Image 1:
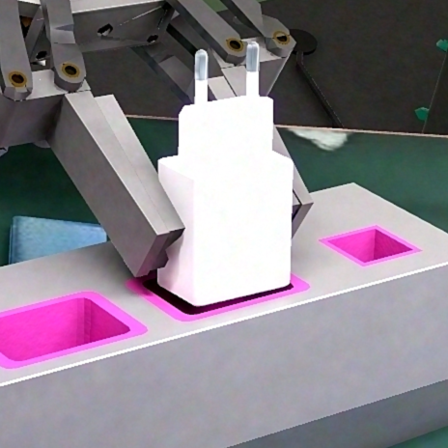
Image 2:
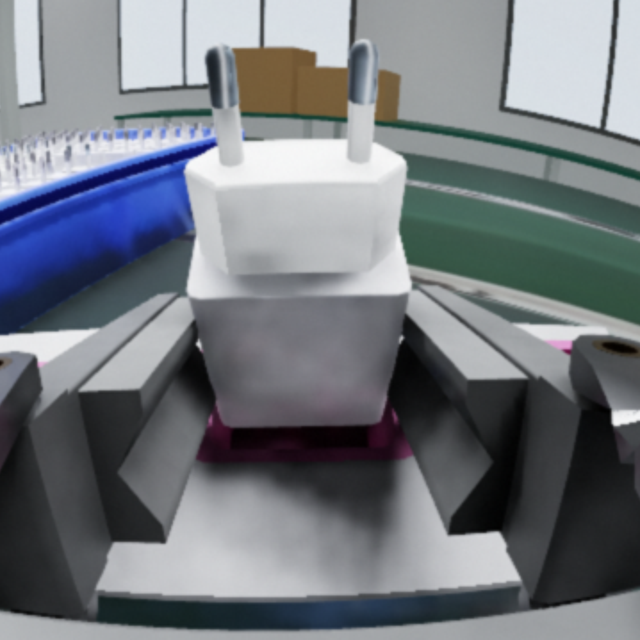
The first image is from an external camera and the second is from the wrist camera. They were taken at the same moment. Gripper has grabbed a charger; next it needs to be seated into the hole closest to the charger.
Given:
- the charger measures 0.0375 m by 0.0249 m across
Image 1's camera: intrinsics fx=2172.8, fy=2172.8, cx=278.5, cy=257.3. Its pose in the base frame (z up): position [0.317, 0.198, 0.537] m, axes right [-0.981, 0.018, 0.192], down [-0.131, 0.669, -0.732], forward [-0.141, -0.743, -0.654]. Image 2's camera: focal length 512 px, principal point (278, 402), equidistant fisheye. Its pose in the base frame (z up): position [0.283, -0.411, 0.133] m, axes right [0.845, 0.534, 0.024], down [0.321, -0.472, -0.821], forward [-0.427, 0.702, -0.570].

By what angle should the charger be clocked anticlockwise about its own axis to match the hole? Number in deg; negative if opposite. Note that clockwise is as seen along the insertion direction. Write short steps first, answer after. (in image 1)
Across its leading end, its midline runs from (174, 296) to (271, 274)
Matched to the hole, that would run from (175, 296) to (270, 273)
So it's rolled about 1° clockwise
Final answer: 1
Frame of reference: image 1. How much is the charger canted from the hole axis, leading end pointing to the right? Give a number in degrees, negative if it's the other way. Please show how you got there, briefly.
Leading end at (223, 284)
50 mm back along its center line: (226, 137)
If it were straight, that would be at (228, 140)
The difference has a component of 2.0 px to the left
At about 3.18 px/mm, that's 2.0 / 3.18 = 0.6 mm
Its back end leans asin(0.6 / 50) = 1° that way, so its leading end points to the right
Final answer: 1
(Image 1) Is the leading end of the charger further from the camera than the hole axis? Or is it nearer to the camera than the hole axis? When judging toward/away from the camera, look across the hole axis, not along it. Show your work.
Image 1: leading end at (223, 284), hole at (218, 285)
Image 2: leading end at (300, 383), hole at (302, 394)
Let g be the gap along the axis, d the offset away from image 1's camera, and s the offset to the right in image 1
s ≈ 1.8 mm
In image 1 it looks 0.1 mm out along the axis: 0.91 g + 0.42 d = 0.1
In image 2 it looks 2.8 mm out along the axis: 0.6 g - 0.68 d + 0.42 s = 2.8
Solving: g = 1.1 mm, d = -2.1 mm
Final answer: Nearer
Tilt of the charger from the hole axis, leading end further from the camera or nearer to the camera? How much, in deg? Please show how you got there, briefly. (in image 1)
If it were straight, the charger would be seen about 65° from end-on
It's seen about 69° from end-on
Its back end leans 69 - 65 = 4° further from the camera, so its leading end points nearer to the camera
Final answer: Nearer, 4 degrees
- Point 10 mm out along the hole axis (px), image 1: (218, 256)
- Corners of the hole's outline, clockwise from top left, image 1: (138, 282), (245, 255), (297, 287), (188, 316)
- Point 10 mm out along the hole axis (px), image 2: (303, 367)
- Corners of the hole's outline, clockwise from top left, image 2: (218, 349), (382, 347), (398, 446), (209, 449)
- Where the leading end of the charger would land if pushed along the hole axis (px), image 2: (300, 385)
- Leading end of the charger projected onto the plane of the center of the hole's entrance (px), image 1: (223, 287)
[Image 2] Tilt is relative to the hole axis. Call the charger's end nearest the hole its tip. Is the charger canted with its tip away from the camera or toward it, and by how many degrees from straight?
Tip away from the camera, 3°
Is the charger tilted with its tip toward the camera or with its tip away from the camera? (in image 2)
It's tilted 3° with its tip away from the camera.
